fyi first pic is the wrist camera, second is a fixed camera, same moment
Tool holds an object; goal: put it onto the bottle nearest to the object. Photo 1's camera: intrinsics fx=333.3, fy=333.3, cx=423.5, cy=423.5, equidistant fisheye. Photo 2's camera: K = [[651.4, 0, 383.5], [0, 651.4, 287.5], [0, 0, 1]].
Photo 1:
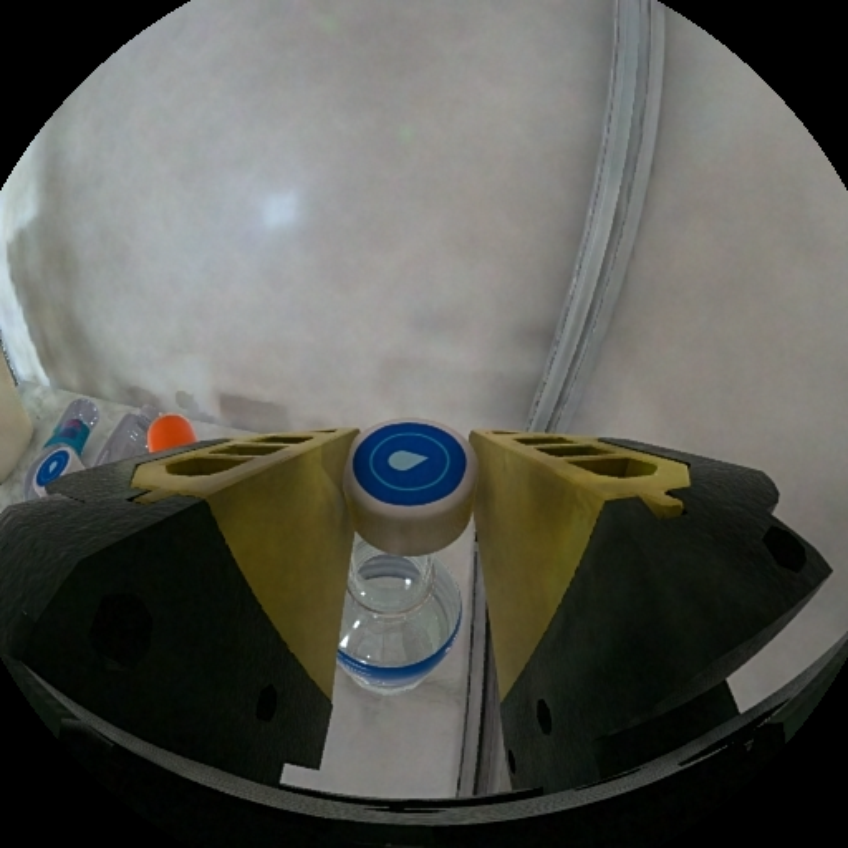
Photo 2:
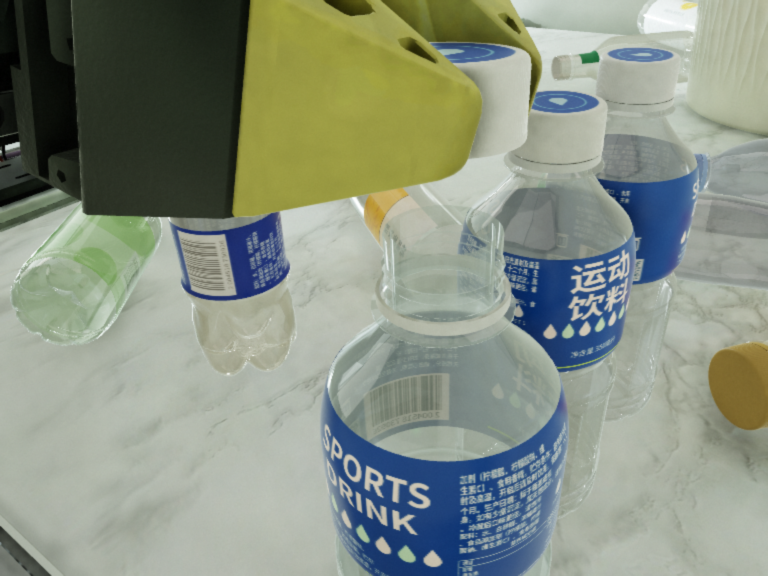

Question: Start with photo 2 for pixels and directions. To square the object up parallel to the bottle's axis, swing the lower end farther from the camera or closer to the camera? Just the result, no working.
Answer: Farther

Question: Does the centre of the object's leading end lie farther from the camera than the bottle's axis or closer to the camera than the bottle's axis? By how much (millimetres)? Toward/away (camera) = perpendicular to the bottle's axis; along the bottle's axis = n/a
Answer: Closer, 5 mm

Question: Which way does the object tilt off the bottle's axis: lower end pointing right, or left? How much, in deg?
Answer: Left, 1°
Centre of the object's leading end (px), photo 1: [410, 501]
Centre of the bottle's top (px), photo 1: [389, 552]
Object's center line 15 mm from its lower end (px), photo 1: [409, 460]
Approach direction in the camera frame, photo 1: [-0.10, 0.77, 0.63]
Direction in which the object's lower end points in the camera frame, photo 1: [-0.02, 0.76, 0.65]
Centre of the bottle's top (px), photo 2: [442, 230]
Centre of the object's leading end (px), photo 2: [444, 136]
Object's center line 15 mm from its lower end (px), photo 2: [445, 53]
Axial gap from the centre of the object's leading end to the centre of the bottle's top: 23 mm
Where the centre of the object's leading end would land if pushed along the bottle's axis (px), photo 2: [443, 241]
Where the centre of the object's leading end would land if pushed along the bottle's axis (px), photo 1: [405, 546]

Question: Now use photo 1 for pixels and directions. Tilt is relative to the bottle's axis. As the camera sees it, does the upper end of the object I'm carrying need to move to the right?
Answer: Yes

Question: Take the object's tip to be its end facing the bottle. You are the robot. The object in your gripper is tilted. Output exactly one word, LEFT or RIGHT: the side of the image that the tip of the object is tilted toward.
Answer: RIGHT

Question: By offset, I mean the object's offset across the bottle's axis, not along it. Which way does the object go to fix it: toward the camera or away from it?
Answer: Toward the camera, 3 mm.

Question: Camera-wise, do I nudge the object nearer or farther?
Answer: nearer
